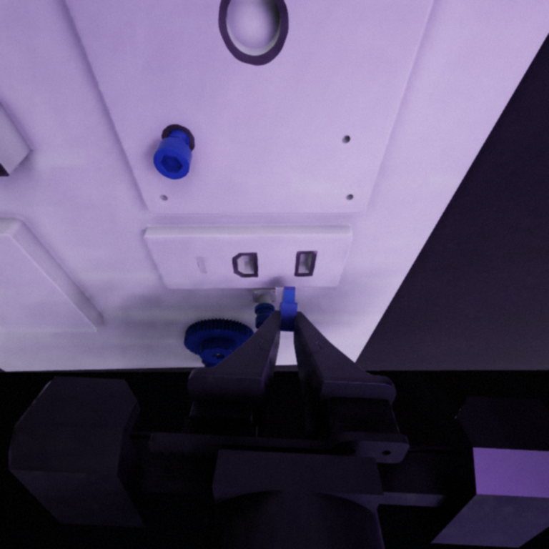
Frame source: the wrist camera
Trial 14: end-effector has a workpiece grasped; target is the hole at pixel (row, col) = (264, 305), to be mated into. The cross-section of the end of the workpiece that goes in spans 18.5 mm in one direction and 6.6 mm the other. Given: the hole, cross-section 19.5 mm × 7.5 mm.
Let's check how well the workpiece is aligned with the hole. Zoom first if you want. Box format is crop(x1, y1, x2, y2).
crop(230, 250, 350, 370)
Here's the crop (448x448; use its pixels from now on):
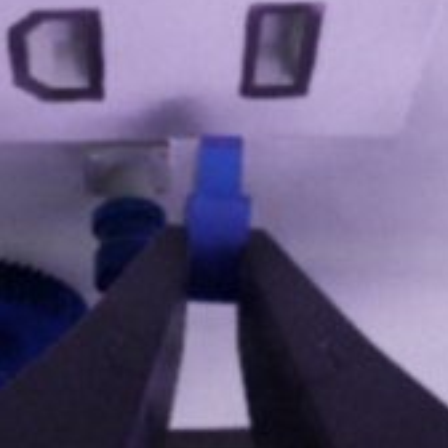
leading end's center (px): (217, 145)
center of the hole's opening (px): (279, 53)
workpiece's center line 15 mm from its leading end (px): (213, 234)
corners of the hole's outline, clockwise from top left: (262, 14), (309, 13), (295, 89), (252, 89)
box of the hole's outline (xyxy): [252, 13, 309, 89]
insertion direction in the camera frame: [-0.03, -0.78, 0.62]
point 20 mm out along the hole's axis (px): (292, 150)
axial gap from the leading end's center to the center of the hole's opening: 11 mm
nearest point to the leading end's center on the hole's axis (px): (286, 105)
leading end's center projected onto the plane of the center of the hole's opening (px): (213, 93)
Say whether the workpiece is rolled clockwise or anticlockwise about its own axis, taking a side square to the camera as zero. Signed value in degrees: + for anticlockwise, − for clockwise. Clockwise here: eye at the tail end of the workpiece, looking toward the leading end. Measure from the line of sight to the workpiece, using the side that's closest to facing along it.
-5
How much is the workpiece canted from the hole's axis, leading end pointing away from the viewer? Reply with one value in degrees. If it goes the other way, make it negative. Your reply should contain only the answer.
-25
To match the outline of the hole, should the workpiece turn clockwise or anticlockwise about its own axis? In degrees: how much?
2° anticlockwise
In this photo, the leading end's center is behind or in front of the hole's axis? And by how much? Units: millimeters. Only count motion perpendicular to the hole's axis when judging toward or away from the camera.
9 mm behind
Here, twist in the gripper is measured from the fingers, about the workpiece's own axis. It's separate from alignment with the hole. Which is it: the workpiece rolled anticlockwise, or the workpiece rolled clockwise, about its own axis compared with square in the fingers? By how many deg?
3° clockwise
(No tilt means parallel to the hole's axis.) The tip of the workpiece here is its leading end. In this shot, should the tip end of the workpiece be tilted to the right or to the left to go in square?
It should be tilted to the left.
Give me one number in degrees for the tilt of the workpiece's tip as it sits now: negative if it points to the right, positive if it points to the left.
-7°
